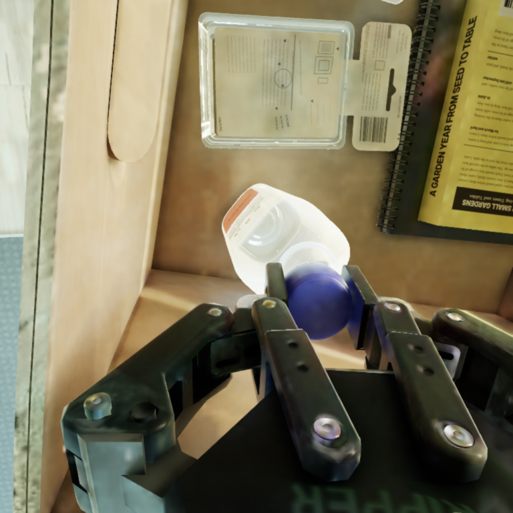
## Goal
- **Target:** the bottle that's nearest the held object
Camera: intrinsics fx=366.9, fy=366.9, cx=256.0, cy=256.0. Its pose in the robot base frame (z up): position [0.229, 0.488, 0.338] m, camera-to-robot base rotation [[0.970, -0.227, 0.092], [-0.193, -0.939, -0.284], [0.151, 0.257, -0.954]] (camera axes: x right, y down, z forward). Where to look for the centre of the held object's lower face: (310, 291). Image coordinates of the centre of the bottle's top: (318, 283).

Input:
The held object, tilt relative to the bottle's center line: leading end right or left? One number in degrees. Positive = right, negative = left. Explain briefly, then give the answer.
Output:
Leading end at (310, 291)
20 mm back along its center line: (317, 307)
If it were straight, that would be at (324, 309)
The difference has a component of 7.0 px left
At about 2.37 px/mm, that's 7.0 / 2.37 = 3.0 mm
Its rear end leans asin(3.0 / 20) = 9° that way, so its leading end points right
Answer: 9
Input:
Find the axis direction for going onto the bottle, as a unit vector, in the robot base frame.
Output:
[0.00, 0.00, -1.00]
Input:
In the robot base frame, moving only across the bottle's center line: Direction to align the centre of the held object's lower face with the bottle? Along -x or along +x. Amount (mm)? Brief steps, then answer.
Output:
Move right ≈ 6.3 mm, along [0.98, -0.19, 0.00]
Move down in the image ≈ -1.0 mm, along [-0.19, -0.98, 0.00]
x: 6.3 × 0.98 + -1.0 × -0.19 = 6.4 mm
Answer: 6.4 mm +x
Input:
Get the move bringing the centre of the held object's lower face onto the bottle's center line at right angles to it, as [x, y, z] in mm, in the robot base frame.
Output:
[6.3, -0.3, 0.0]
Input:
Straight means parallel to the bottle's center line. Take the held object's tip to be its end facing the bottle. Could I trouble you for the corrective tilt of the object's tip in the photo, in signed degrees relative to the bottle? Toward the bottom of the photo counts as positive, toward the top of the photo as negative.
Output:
-3°
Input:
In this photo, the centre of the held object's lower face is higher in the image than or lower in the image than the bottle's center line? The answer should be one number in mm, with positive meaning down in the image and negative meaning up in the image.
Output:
1.0
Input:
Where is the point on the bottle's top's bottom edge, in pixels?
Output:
(317, 306)
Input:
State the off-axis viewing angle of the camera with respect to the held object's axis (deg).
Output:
20
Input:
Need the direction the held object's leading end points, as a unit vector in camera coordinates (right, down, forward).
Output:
[0.00, -0.22, 0.98]
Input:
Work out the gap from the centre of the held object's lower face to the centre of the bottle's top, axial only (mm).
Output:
7.8
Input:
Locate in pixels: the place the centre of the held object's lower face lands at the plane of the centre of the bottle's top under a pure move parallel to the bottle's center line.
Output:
(305, 286)
